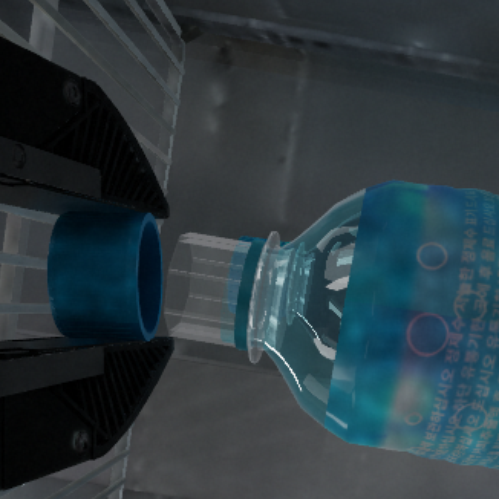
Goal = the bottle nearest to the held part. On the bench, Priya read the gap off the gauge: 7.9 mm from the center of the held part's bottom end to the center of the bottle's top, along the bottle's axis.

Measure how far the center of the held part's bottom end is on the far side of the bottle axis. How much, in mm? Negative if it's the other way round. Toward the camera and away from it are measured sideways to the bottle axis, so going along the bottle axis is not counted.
3.1
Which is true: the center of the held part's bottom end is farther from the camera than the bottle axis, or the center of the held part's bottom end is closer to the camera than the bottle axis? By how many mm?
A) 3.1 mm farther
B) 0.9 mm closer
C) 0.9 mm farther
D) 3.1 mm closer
A
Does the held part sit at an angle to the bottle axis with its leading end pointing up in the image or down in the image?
up
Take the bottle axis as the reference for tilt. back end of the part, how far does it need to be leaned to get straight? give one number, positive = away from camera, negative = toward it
+4°
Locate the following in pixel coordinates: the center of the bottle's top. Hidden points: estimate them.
[179, 283]
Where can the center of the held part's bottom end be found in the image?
[151, 277]
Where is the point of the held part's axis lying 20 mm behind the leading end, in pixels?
[67, 275]
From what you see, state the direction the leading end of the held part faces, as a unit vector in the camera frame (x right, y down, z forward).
[1.00, 0.02, 0.10]
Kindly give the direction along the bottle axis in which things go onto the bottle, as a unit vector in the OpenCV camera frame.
[0.99, 0.16, 0.03]
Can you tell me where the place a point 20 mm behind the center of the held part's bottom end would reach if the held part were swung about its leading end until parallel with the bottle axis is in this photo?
[70, 264]
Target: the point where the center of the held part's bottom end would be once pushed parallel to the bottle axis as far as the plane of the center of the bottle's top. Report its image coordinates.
[182, 283]
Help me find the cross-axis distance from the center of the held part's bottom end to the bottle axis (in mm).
3.1 mm
